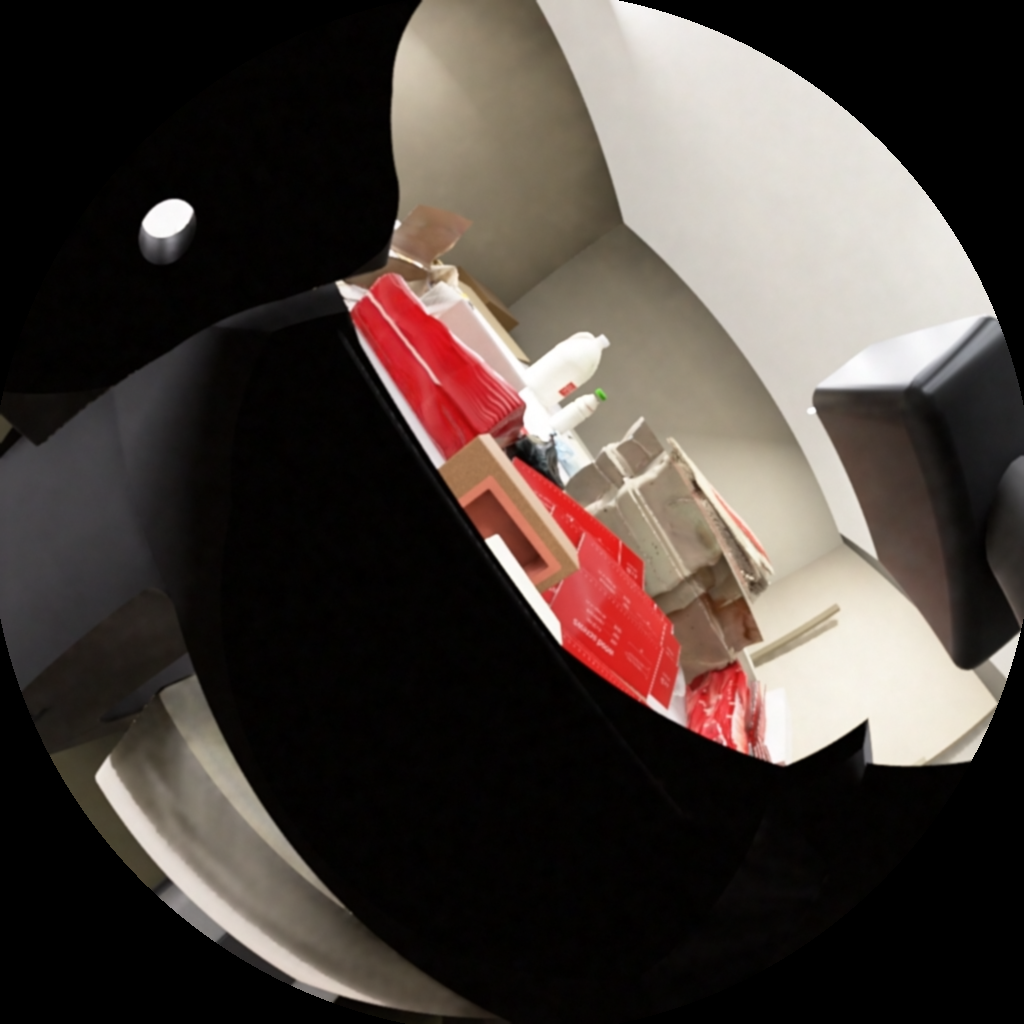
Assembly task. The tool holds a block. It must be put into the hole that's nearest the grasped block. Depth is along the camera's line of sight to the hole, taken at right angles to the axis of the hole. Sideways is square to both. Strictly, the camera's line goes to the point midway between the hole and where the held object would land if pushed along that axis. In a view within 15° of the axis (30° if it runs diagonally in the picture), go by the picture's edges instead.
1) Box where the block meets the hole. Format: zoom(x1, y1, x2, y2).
zoom(310, 430, 630, 750)
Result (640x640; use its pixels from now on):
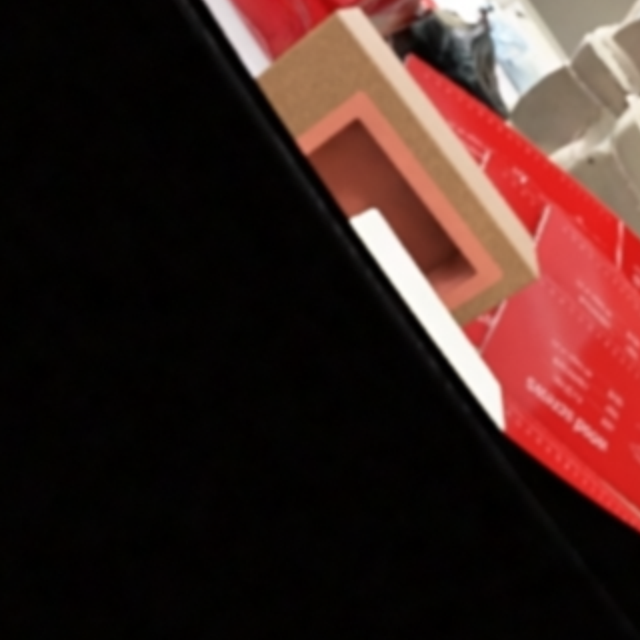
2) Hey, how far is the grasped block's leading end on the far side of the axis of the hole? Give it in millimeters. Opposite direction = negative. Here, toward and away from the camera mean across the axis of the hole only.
16.6
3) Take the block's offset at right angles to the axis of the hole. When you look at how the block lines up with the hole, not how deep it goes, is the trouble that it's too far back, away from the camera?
Yes
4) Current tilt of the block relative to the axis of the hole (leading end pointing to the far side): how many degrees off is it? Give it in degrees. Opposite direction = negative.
13
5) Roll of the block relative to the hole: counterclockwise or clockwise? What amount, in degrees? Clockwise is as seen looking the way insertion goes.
1 degree clockwise
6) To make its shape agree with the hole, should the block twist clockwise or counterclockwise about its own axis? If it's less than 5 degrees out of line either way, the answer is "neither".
neither
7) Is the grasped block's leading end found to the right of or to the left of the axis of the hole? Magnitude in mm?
19.0 mm right
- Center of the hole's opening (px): (335, 255)
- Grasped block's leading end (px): (340, 364)
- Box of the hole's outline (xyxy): [200, 115, 479, 376]
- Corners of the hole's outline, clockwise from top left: (200, 236), (357, 115), (479, 273), (316, 376)
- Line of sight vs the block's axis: 19 degrees
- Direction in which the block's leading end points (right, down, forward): [0.09, 0.00, 1.00]
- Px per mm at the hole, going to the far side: 2.3
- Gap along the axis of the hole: 45.8 mm
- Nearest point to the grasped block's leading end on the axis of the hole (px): (307, 303)
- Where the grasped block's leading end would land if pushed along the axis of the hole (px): (362, 309)
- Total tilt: 14 degrees
